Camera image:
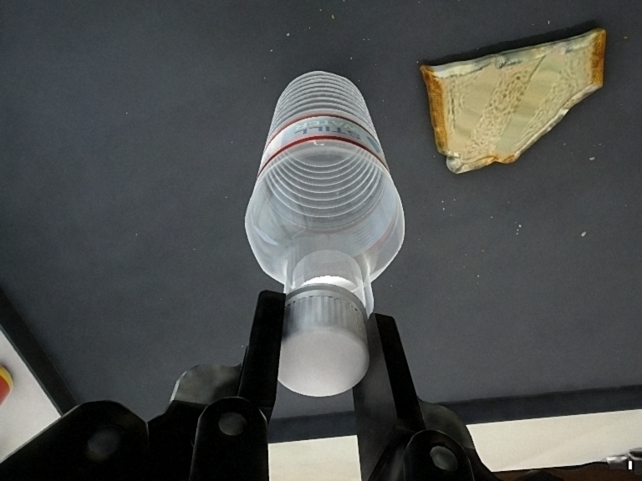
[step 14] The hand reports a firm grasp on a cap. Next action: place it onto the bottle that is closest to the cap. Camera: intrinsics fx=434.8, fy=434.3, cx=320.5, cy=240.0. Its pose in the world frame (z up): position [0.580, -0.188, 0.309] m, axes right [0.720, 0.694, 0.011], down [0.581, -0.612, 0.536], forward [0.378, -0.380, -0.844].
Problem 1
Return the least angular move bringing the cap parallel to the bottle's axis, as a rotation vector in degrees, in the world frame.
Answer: [1, 1, 0]

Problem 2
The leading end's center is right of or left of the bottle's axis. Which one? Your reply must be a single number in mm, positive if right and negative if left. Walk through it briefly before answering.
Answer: Leading end at (319, 320), bottle at (328, 306)
Gap along the axis ≈ 6.1 mm
Pushed straight on, it lands at (319, 306)
Its miss has a component of 9.1 px left
Scale that way ≈ 3.39 px/mm
Offset = 9.1 / 3.39 = 2.7 mm
=> -2.7

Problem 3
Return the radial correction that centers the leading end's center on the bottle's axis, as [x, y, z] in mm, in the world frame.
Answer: [1.9, 1.9, 0.0]

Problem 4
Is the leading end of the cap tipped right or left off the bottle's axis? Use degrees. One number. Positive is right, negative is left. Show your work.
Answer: Leading end at (319, 320)
10 mm back along its center line: (319, 346)
If it were straight, that would be at (319, 347)
The difference has a component of 0.0 px right
At about 3.79 px/mm, that's 0.0 / 3.79 = 0.0 mm
Its back end leans asin(0.0 / 10) = 0° that way
=> 0

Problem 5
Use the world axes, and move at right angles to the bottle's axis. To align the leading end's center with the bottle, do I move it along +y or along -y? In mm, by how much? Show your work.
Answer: Move right ≈ 2.7 mm, along [0.70, 0.71, 0.00]
Move farther from the camera ≈ 0.0 mm, along [0.71, -0.70, 0.00]
y: 2.7 × 0.71 + 0.0 × -0.7 = 1.9 mm
=> +y, 1.9 mm

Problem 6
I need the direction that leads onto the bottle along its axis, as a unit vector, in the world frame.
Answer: [0.00, 0.00, -1.00]

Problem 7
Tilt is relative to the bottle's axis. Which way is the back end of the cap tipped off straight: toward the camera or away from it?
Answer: The back end is tipped toward the camera.

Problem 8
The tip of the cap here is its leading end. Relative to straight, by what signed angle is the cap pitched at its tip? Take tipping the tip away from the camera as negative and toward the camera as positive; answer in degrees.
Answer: -2°
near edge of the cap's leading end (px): (318, 281)
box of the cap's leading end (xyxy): [270, 281, 367, 355]
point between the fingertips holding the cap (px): (319, 327)
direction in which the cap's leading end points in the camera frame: [-0.01, -0.51, 0.86]
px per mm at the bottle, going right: 3.4
